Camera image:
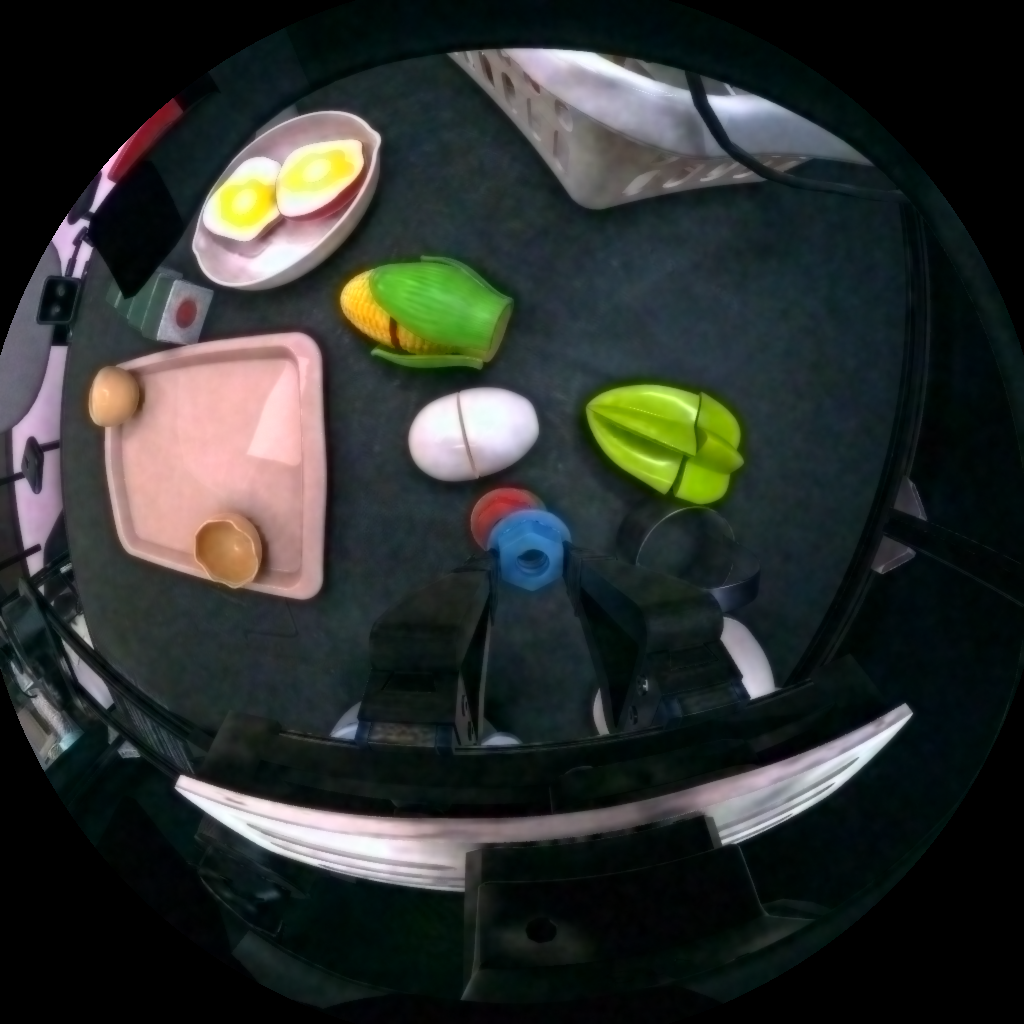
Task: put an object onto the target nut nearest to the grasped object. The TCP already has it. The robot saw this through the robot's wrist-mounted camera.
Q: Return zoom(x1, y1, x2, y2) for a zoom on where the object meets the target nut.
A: zoom(460, 450, 640, 630)
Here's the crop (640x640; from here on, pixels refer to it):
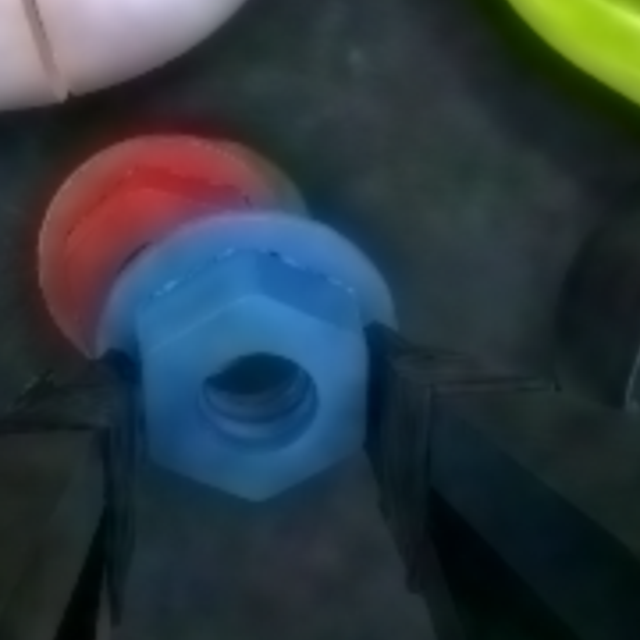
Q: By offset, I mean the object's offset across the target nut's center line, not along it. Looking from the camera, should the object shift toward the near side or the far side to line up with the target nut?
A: Near side
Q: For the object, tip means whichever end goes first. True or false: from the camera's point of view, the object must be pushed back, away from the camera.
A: False
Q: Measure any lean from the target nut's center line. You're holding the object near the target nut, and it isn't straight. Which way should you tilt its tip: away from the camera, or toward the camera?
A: away
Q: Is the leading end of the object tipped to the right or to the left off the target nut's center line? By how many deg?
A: 0°
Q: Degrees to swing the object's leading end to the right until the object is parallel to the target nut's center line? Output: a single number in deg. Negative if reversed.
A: 0
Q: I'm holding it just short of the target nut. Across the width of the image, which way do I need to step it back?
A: To the left.
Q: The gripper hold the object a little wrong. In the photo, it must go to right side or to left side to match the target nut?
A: Left side
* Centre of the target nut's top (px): (169, 290)
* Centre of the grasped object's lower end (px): (246, 340)
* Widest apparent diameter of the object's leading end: 299 px
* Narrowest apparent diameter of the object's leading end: 253 px
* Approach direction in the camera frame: [-0.02, -0.26, 0.96]
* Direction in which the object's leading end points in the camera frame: [-0.04, -0.44, 0.89]
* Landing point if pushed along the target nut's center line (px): (240, 303)
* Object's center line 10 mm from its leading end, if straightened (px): (252, 373)
